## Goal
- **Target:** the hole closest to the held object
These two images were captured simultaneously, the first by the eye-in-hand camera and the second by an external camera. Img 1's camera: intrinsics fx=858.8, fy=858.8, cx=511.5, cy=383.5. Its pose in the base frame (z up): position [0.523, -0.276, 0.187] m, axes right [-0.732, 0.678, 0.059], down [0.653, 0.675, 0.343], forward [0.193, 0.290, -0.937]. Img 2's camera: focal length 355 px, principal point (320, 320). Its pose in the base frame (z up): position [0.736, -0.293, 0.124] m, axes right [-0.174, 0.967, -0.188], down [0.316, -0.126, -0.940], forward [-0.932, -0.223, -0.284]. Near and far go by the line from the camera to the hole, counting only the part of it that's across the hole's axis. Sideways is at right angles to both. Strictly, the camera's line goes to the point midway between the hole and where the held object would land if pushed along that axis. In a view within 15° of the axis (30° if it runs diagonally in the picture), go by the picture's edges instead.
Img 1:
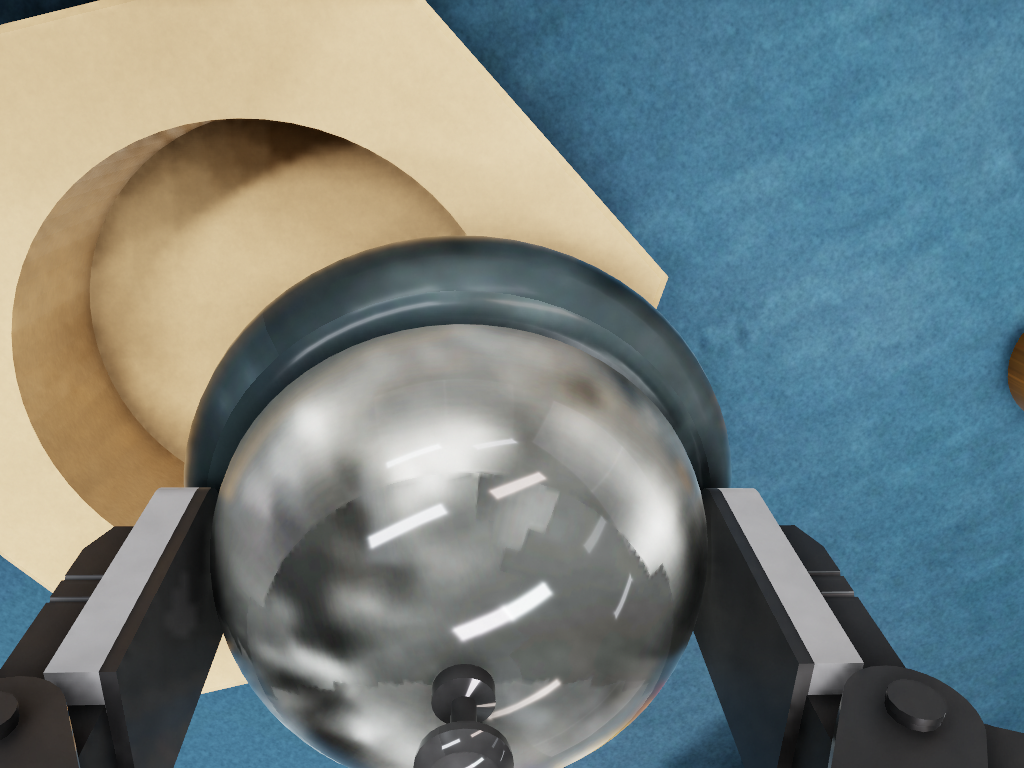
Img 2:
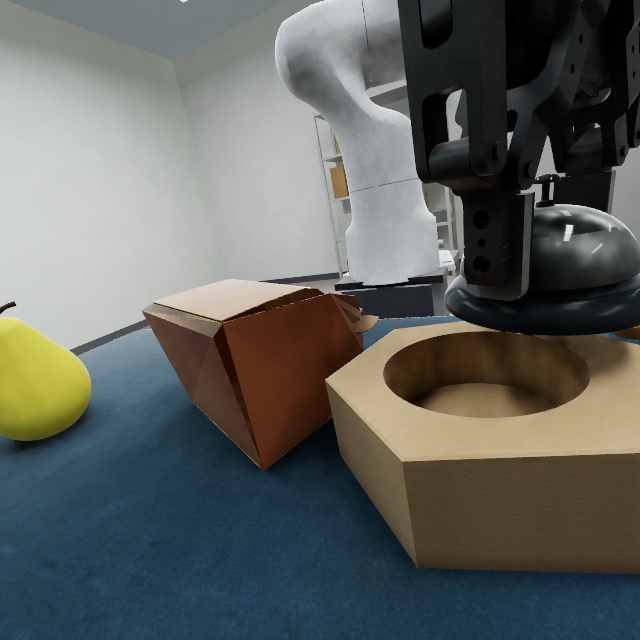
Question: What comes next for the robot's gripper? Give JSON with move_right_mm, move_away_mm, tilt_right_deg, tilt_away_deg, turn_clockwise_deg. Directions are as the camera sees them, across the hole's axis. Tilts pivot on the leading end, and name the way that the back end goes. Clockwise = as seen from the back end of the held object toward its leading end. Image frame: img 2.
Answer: {"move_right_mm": -26.6, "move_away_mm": -23.5, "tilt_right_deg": -3, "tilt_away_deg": 2, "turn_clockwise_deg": 0}
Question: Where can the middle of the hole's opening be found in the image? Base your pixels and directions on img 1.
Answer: (266, 372)
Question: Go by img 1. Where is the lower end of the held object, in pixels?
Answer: (462, 494)
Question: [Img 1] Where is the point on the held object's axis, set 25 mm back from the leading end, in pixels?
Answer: (463, 597)
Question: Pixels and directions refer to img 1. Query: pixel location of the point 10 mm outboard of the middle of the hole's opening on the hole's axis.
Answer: (253, 393)
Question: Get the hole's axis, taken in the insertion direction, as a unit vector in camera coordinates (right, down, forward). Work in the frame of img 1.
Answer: [-0.06, -0.34, 0.94]
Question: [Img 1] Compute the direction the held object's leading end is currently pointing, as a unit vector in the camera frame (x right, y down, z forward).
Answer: [-0.06, -0.41, 0.91]
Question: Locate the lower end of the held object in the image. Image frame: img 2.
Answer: (538, 299)
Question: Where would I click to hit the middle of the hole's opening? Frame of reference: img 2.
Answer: (475, 364)
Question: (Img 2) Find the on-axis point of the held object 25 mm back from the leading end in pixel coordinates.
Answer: (542, 244)
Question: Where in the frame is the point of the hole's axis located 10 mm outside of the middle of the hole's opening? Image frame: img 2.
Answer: (473, 344)
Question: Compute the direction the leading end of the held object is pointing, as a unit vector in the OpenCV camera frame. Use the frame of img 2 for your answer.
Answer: [0.15, 0.93, 0.34]
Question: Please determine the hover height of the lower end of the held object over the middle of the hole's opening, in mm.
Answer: 22.1
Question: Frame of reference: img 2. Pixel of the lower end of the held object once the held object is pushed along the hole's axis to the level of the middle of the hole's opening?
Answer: (539, 344)
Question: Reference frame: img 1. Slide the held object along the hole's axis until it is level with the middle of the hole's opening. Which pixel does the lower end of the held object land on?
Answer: (462, 437)
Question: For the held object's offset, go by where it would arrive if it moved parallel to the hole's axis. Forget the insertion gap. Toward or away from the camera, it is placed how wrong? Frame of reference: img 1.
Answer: Too far away from the camera
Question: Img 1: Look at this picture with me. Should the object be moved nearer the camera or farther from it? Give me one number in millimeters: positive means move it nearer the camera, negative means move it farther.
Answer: +2.4 mm
